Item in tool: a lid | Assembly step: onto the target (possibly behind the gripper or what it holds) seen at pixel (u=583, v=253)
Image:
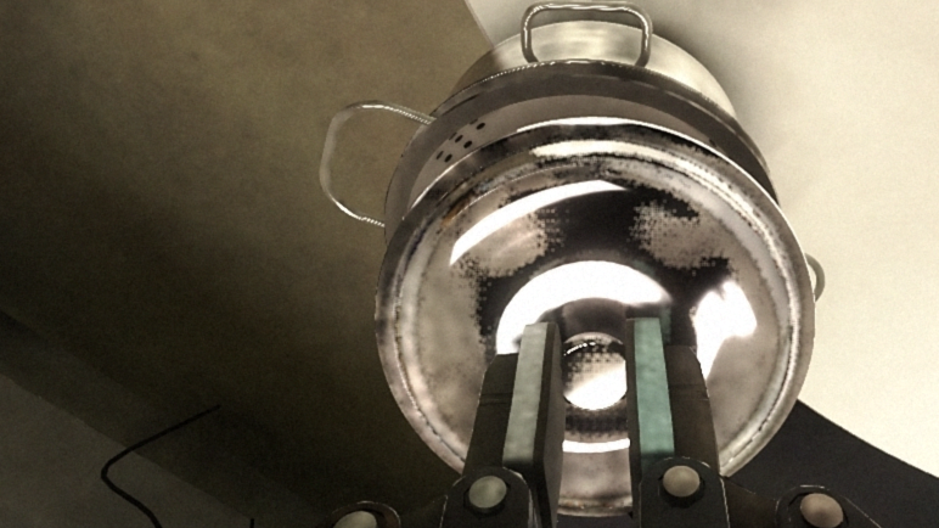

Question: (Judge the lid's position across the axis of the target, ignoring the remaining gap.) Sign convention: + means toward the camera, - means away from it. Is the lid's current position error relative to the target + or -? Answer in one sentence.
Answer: The error is +.
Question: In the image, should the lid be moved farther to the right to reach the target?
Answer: No
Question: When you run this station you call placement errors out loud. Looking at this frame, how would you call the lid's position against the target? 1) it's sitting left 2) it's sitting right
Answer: 2
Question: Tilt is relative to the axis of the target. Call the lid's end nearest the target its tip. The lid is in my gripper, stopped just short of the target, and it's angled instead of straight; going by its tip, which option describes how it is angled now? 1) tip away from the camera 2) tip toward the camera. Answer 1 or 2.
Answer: 1
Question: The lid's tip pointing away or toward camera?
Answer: away
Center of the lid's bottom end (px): [594, 333]
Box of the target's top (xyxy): [382, 75, 784, 379]
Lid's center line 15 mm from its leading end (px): [593, 368]
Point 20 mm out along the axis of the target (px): [579, 310]
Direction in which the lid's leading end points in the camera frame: [0.01, -0.32, 0.95]
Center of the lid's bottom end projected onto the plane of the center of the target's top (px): [599, 248]
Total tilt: 20.7 degrees
